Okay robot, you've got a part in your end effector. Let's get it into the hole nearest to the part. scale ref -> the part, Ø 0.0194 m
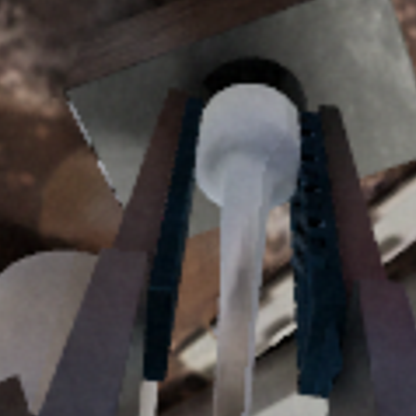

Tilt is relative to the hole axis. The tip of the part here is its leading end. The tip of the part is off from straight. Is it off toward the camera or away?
toward
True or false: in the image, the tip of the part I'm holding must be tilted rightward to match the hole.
False
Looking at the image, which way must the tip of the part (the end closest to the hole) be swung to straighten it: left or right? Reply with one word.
left
